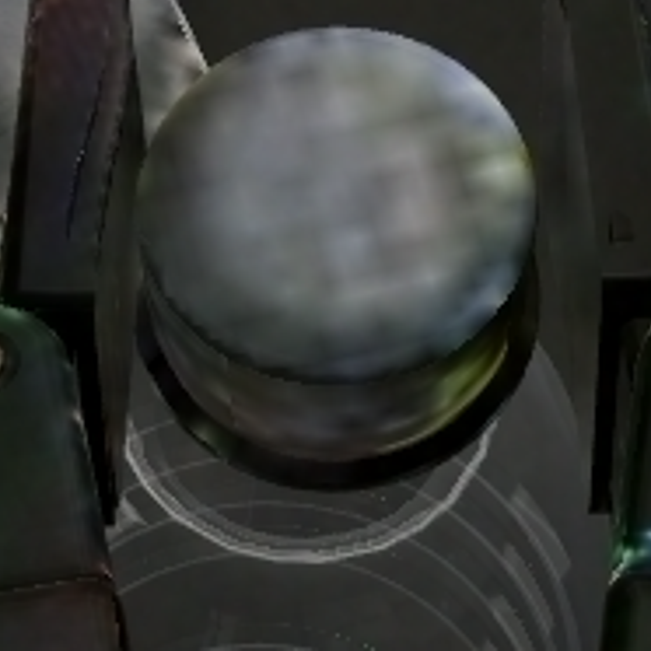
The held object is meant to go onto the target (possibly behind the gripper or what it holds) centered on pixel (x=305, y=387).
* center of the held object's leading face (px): [336, 301]
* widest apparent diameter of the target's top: 431 px
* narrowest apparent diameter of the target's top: 369 px
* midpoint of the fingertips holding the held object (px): [345, 62]
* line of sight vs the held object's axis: 25°
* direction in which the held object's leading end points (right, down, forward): [0.00, 0.54, 0.84]
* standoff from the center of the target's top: 18.0 mm
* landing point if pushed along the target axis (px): [325, 423]

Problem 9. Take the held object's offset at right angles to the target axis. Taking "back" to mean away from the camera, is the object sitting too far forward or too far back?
too far forward

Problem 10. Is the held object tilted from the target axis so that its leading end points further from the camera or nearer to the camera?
further

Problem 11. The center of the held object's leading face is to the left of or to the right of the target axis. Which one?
right
